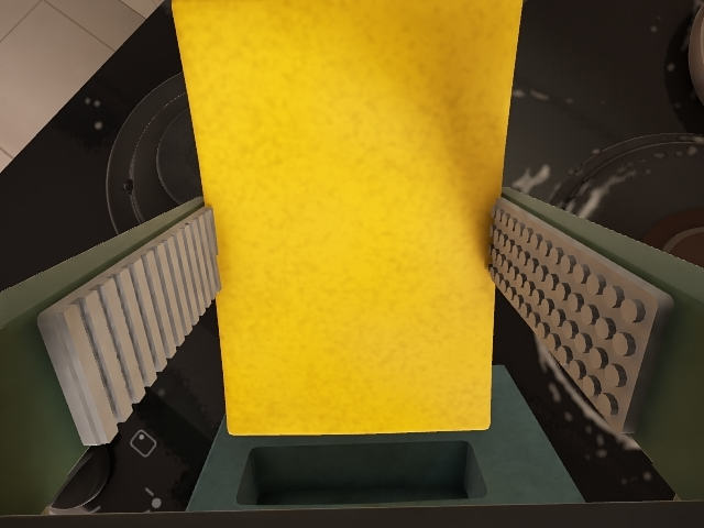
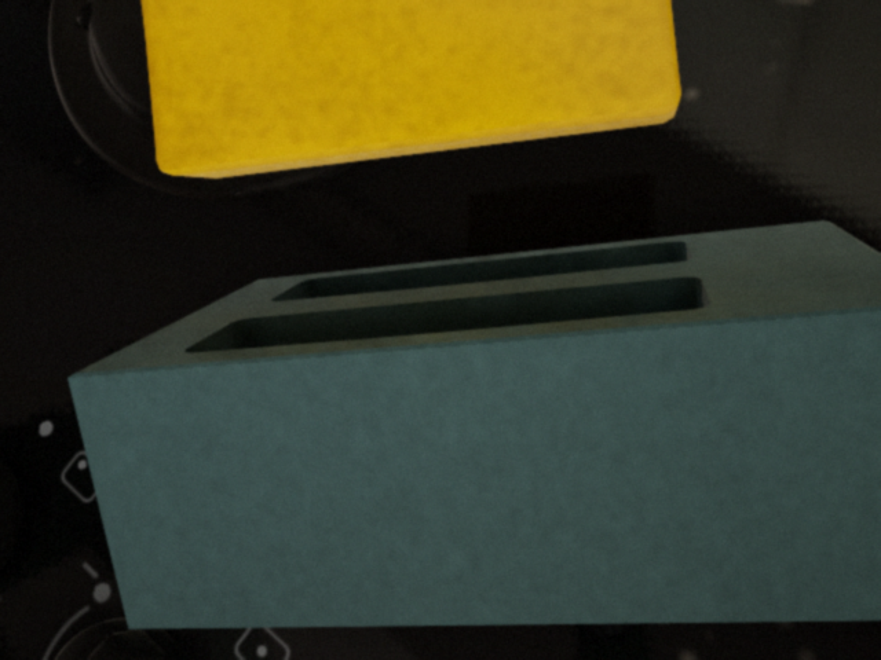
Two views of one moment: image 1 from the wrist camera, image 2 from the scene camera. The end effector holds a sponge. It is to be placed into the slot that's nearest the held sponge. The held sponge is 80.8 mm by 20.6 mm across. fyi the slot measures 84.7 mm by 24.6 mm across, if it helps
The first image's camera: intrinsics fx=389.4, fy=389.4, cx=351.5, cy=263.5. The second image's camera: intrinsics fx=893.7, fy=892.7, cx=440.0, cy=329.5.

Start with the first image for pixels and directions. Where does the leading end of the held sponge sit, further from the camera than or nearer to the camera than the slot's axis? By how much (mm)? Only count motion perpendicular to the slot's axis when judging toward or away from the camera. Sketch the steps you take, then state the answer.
The first image: leading end at [358, 415], slot at [360, 471]
The second image: leading end at [415, 149], slot at [441, 314]
Let g be the gap along the axis, d the offset away from the first image's camera, and s the offset to the right in the first image
s ≈ -0.1 mm
In the first image it looks 16.0 mm out along the axis: 0.64 g + 0.77 d = 16.0
In the second image it looks 26.3 mm out along the axis: 0.98 g + 0.21 d - 0.05 s = 26.3
Solving: g = 27.2 mm, d = -1.9 mm
Answer: nearer, 1.9 mm

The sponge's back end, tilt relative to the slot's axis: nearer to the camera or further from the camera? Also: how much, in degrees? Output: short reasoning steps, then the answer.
If it were straight, the sponge would be seen about 47° from end-on
It's seen about 54° from end-on
Its back end leans 54 - 47 = 7° further from the camera, so its leading end points nearer to the camera
Answer: further, 7°

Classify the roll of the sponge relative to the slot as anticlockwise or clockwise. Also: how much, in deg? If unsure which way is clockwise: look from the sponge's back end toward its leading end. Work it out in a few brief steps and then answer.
Across its leading end, its midline runs from [235, 418] to [481, 413]
Matched to the slot, that would run from [235, 418] to [481, 412]
So it's rolled about 0°
Answer: 0°
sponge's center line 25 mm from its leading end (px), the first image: [356, 345]
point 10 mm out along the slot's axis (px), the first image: [359, 450]
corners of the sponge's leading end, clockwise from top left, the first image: [244, 400], [472, 395], [491, 433], [226, 439]
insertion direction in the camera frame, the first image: [0.04, 0.93, 0.38]
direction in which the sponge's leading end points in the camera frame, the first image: [0.03, 0.97, 0.26]
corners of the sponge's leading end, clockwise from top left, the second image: [152, 176], [681, 109], [675, 123], [211, 180]
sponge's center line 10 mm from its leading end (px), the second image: [408, 84]
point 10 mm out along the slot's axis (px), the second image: [433, 255]
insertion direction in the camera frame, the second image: [0.14, 0.96, 0.23]
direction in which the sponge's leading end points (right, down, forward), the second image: [0.10, 0.99, 0.11]
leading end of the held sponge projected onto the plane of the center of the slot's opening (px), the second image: [438, 317]
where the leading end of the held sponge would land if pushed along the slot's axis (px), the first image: [360, 476]
